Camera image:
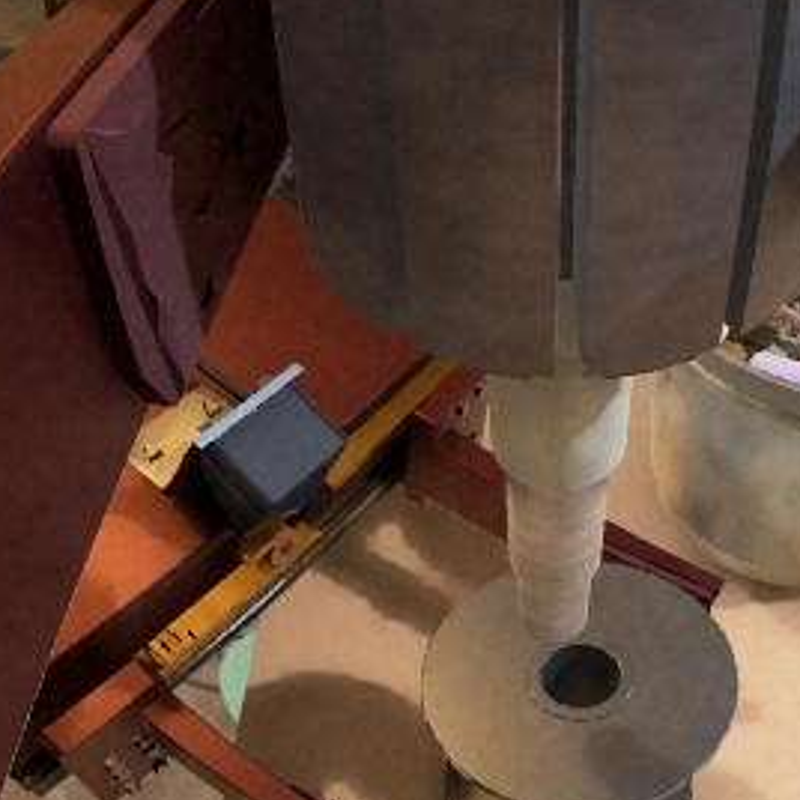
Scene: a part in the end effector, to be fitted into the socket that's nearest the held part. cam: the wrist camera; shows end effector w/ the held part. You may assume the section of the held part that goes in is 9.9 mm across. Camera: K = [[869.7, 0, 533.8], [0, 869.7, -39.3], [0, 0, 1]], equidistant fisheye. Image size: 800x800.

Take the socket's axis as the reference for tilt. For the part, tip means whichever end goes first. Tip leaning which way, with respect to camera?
Away from the camera.
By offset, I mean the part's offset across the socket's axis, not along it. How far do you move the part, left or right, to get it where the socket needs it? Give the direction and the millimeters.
5 mm right
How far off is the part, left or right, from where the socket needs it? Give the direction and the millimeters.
5 mm left
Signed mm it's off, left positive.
5 mm
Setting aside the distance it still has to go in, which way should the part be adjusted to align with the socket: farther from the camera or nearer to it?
Farther
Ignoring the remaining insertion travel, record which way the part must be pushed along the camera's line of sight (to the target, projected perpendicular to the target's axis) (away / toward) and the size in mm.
Away, 5 mm
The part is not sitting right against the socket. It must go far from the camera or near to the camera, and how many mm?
Far from the camera, by 5 mm.
